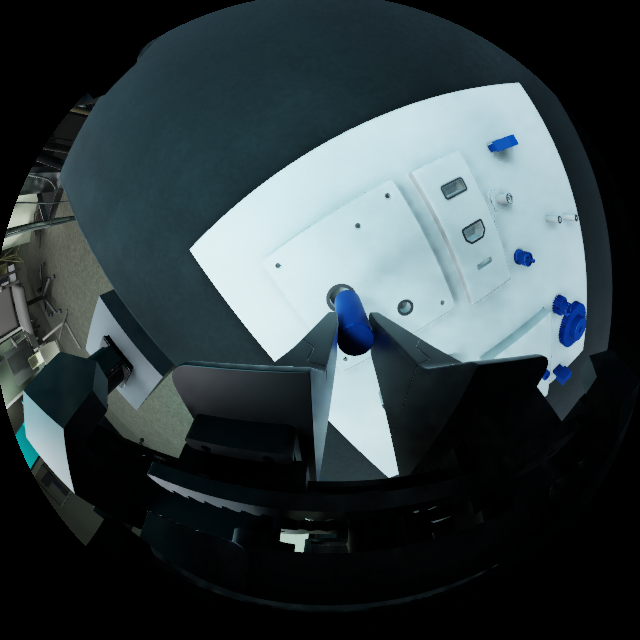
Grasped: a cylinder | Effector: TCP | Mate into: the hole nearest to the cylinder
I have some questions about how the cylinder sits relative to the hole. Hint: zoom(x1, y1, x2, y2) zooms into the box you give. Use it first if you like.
zoom(280, 250, 390, 360)
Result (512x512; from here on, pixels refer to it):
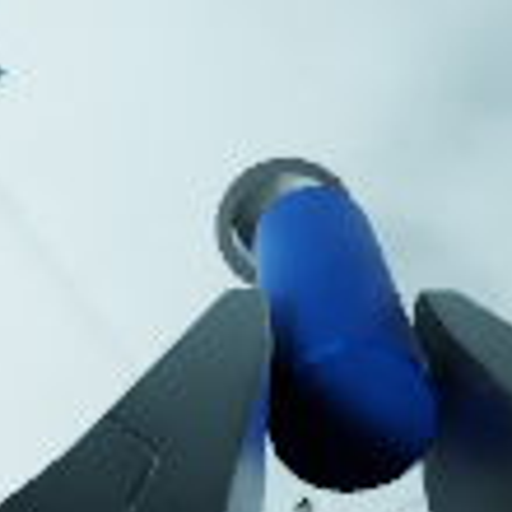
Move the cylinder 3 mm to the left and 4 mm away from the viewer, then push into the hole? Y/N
Yes. It's already straight, so go ahead.
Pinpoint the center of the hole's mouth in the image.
(287, 227)
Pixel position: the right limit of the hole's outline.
(341, 217)
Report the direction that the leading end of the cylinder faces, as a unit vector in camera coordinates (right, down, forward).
[0.04, -0.41, 0.91]
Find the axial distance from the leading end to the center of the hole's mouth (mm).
21
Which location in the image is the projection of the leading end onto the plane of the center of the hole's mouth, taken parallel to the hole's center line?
(304, 200)
